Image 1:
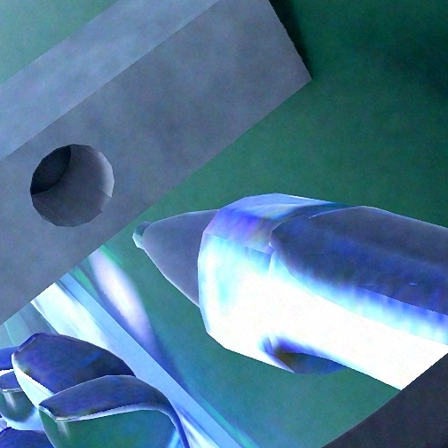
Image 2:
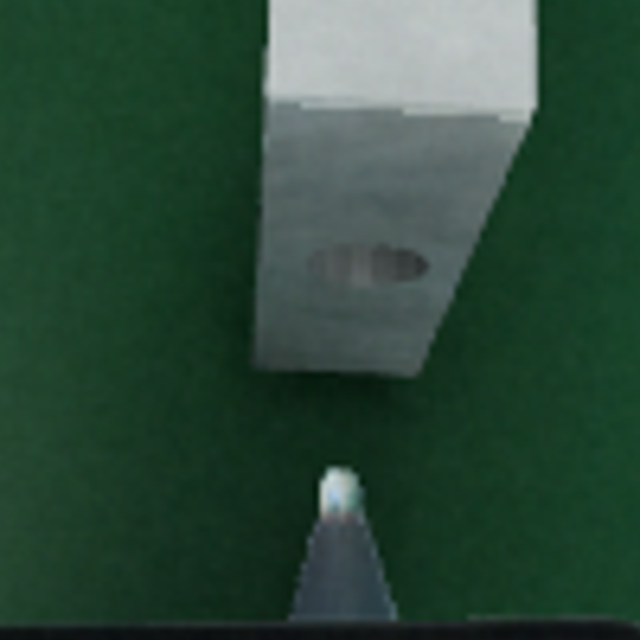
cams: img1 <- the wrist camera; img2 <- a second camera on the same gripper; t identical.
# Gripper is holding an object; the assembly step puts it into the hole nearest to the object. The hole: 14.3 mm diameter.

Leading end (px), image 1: (140, 233)
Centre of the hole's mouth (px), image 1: (73, 185)
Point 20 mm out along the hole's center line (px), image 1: (120, 219)
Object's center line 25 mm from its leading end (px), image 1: (228, 261)
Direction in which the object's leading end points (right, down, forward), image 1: [-0.66, -0.12, 0.74]
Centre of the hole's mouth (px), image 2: (366, 265)
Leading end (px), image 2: (340, 471)
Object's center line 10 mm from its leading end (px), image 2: (341, 563)
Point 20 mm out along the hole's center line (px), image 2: (361, 437)
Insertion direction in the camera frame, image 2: [0.02, -0.95, 0.30]
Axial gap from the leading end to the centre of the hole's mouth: 0.0237 m
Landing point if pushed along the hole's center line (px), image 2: (346, 266)
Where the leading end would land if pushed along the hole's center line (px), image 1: (83, 192)
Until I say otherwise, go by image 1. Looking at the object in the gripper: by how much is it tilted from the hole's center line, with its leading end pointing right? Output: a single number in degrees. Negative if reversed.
-6
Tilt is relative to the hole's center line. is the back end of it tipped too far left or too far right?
right
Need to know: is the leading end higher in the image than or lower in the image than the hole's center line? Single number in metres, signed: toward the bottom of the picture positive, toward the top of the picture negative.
0.0016
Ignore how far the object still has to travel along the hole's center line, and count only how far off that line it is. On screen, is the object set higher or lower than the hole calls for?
lower
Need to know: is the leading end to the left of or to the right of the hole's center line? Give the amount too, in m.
Right, 0.0017 m
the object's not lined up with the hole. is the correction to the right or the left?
to the left
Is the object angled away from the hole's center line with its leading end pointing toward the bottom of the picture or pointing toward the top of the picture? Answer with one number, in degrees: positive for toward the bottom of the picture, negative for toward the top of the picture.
7
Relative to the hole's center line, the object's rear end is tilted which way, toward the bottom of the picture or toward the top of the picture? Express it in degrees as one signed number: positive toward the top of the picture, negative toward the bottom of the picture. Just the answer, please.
7
